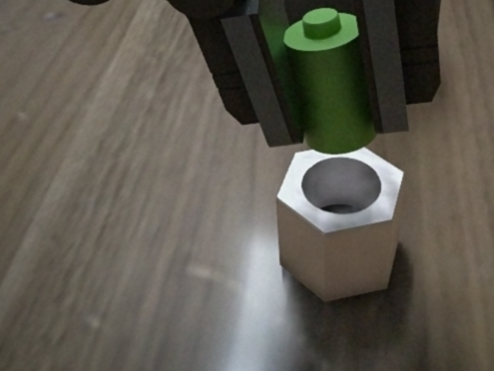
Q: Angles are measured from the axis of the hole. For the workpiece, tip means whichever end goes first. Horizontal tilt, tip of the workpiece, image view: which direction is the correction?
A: Left
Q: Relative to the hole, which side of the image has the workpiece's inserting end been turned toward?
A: Right
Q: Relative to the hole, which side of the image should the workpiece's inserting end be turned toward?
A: Left
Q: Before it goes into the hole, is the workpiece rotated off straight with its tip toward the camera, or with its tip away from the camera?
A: It's rotated with its tip toward the camera.
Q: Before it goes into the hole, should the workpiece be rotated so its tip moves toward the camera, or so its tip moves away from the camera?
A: It should be rotated so its tip moves away from the camera.
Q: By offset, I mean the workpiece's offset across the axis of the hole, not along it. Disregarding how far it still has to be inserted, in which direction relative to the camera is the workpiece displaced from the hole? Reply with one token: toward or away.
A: toward
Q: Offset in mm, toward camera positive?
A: 5.2 mm
